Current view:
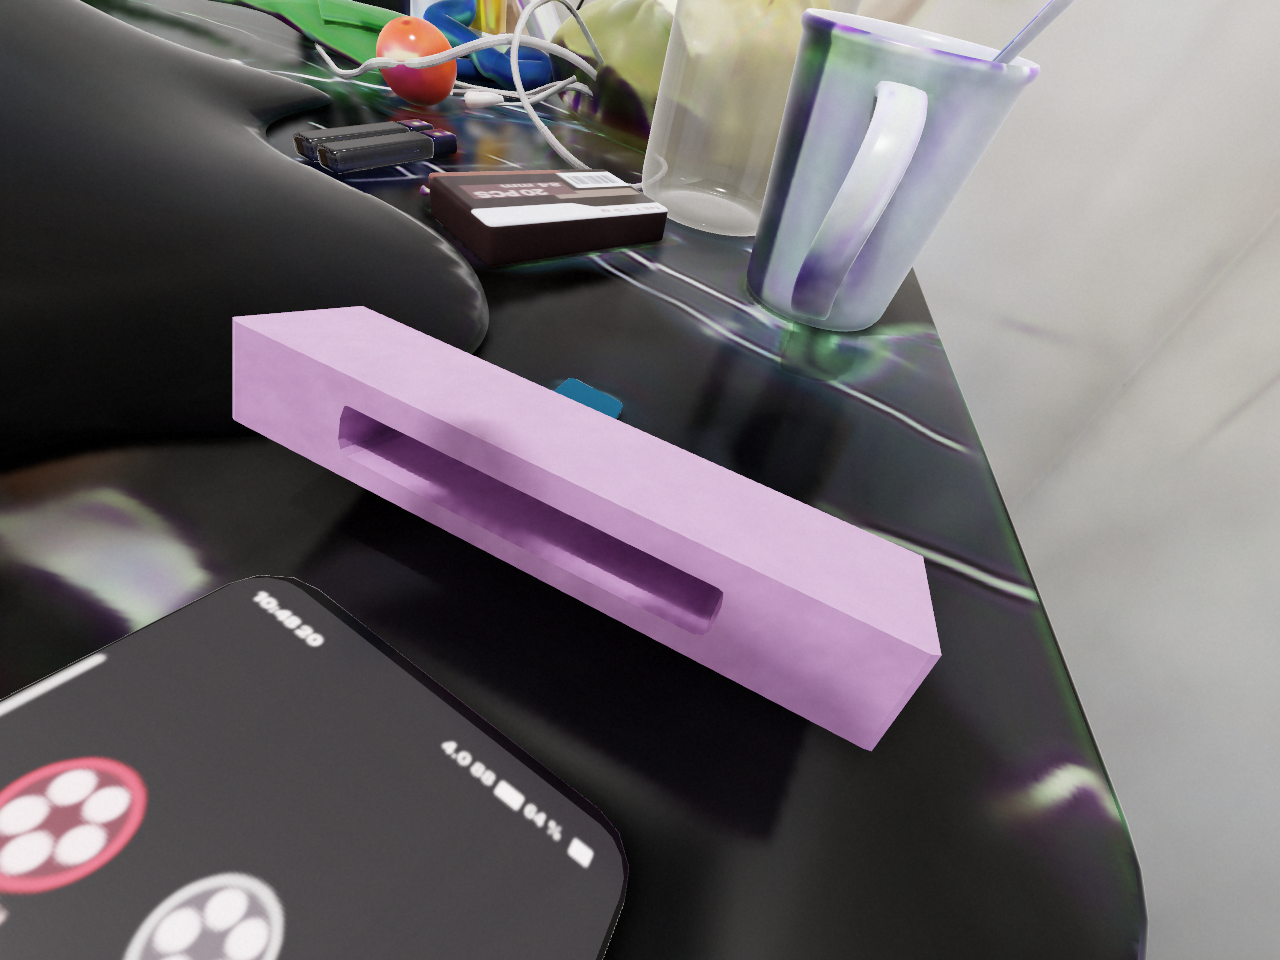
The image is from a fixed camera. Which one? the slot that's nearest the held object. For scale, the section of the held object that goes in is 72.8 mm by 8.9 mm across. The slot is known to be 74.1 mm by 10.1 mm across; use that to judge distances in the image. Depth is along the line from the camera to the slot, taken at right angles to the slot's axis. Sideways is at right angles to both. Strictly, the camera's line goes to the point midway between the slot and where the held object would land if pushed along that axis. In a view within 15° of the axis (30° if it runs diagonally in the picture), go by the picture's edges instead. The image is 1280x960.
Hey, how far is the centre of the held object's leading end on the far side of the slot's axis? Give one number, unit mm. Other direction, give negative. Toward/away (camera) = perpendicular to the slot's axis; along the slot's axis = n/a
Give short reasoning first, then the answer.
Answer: Leading end at [450, 706], slot at [514, 516]
Gap along the axis ≈ 18.0 mm
Pushed straight in, it lands at [512, 641]
Its miss has a component of 85.2 px away from the camera
Scale that way ≈ 4.26 px/mm
Offset = 85.2 / 4.26 = 20.0 mm
So: +20.0
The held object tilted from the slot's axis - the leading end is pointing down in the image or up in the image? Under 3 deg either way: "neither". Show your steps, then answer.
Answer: Leading end at [450, 706]
30 mm back along its center line: [282, 887]
If it were straight, that would be at [281, 886]
The difference has a component of 1.0 px down in the image
At about 8.95 px/mm, that's 1.0 / 8.95 = 0.1 mm
Its back end leans asin(0.1 / 30) = 0° that way
So: neither
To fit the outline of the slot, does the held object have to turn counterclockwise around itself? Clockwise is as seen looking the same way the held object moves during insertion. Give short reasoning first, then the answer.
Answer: Across its leading end, its midline runs from [296, 585] to [616, 837]
Matched to the slot, that would run from [291, 613] to [632, 813]
So it's rolled about 12° clockwise
So: yes
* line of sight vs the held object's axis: 55 deg
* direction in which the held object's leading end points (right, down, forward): [0.34, -0.33, 0.88]
